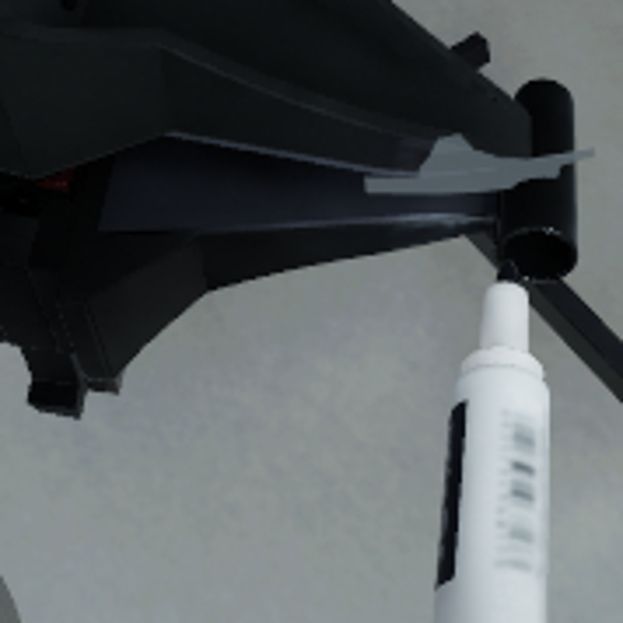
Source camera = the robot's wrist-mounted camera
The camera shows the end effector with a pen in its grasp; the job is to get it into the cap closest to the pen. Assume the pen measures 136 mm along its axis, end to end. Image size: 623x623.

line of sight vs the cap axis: 49°
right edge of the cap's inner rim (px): [570, 259]
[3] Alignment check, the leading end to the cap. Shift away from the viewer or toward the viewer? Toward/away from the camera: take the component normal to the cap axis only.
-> away
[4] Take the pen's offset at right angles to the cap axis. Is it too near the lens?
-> Yes
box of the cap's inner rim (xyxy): [502, 232, 570, 279]
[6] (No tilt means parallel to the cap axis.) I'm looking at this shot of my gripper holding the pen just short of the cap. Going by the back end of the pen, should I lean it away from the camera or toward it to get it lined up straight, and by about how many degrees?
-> Away from the camera, 3°
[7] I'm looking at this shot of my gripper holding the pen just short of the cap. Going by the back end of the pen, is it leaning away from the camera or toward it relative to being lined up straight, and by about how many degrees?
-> Toward the camera, 3°
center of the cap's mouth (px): [536, 256]
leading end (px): [507, 261]
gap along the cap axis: 3.3 mm
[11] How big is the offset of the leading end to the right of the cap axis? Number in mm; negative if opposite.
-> -4.8
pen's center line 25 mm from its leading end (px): [501, 384]
